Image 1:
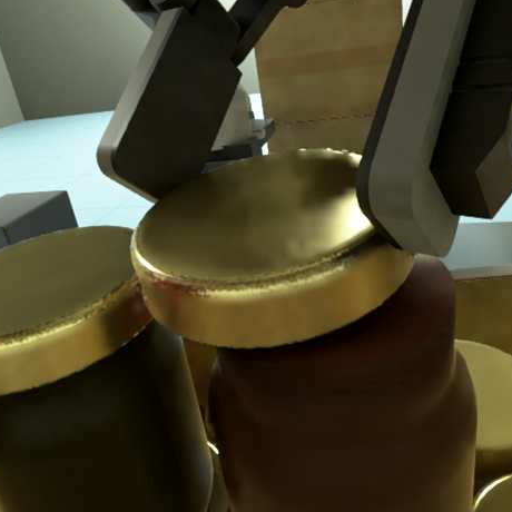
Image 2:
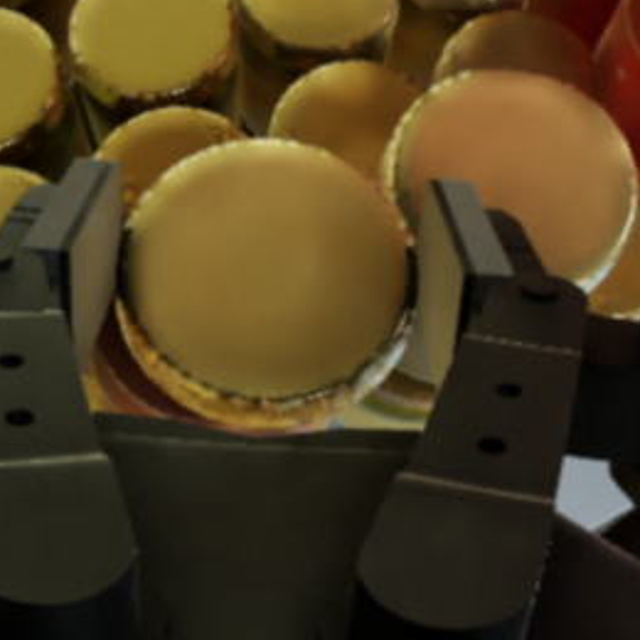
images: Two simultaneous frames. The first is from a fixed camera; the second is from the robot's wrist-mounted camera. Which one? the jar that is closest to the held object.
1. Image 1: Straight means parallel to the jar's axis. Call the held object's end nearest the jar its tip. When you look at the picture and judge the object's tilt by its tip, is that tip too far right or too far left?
The tip is too far right.
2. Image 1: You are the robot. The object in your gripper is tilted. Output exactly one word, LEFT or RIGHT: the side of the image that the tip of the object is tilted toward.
RIGHT
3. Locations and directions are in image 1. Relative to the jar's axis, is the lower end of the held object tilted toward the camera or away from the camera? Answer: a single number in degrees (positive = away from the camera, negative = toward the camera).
5
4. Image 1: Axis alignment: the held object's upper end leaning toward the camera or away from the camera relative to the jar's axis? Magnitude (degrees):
toward, 5 deg
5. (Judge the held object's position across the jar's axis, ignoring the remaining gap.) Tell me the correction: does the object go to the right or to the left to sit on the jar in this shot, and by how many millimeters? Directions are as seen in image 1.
To the right, 8.4 millimeters
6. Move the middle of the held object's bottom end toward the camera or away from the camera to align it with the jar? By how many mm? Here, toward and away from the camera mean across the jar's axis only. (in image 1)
toward, 5.5 mm
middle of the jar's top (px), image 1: (324, 280)
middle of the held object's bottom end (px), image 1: (275, 249)
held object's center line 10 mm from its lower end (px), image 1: (264, 202)
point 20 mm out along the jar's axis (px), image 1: (314, 175)
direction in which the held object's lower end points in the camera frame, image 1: [0.22, 0.87, 0.44]
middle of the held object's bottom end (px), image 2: (266, 288)
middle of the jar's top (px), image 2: (208, 295)
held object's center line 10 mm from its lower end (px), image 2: (267, 263)
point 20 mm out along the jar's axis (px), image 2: (203, 258)
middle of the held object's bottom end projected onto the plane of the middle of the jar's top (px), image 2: (266, 296)
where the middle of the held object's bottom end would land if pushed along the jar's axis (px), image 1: (278, 270)
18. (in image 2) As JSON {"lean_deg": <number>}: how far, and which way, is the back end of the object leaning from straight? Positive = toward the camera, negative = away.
{"lean_deg": -7}
